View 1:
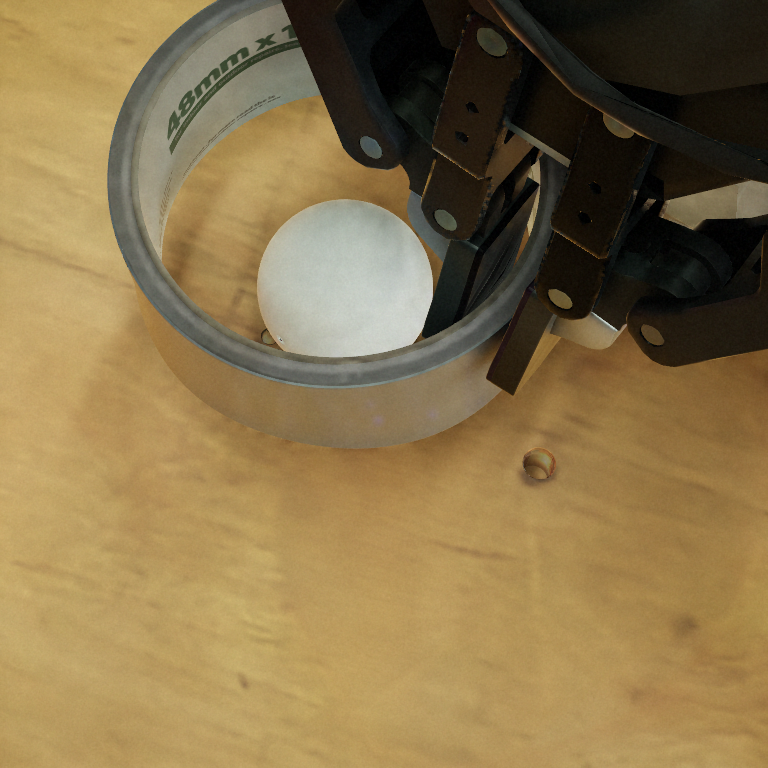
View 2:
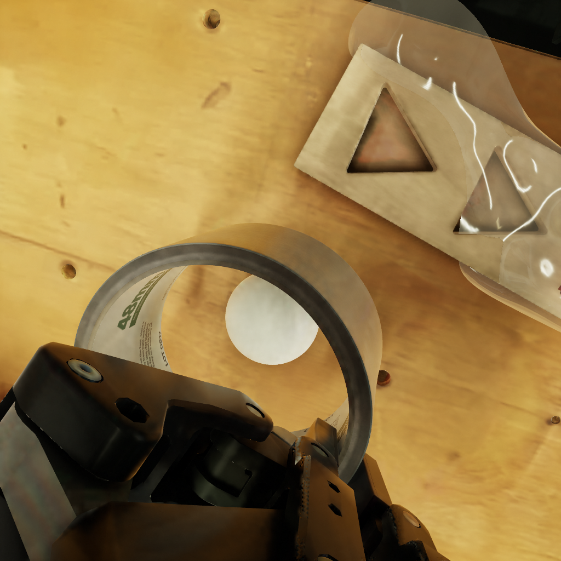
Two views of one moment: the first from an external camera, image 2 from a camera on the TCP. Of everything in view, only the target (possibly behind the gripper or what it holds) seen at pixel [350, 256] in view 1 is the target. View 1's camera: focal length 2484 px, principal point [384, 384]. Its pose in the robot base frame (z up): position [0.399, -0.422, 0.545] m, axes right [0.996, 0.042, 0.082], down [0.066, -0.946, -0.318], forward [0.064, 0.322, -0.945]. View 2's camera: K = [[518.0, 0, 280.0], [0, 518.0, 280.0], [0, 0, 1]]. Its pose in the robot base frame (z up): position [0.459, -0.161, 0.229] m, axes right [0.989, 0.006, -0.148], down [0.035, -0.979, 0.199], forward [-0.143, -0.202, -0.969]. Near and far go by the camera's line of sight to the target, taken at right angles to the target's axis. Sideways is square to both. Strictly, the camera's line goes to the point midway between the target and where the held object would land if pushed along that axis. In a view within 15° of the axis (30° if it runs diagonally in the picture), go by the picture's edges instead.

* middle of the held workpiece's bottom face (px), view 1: [345, 251]
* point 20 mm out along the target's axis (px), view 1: [357, 221]
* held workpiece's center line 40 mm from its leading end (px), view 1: [338, 181]
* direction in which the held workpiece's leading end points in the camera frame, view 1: [0.02, 0.30, 0.95]
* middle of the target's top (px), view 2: [264, 330]
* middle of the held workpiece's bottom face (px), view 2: [257, 338]
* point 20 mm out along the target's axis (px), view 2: [254, 347]
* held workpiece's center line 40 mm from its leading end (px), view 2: [219, 380]
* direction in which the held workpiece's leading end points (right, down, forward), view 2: [0.25, -0.21, 0.94]
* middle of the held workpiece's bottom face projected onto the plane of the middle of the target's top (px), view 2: [260, 333]
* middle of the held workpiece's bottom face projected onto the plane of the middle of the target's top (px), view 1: [344, 261]

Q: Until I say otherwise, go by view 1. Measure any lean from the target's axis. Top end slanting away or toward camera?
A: toward

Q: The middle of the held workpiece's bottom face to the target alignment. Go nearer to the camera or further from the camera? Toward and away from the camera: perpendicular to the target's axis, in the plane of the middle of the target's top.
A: further

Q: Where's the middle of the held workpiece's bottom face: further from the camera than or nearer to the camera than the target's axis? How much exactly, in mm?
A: nearer, 1.5 mm

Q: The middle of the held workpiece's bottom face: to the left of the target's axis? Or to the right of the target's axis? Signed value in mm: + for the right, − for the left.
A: -1.3

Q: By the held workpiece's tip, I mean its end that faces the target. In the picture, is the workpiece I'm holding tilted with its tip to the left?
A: No
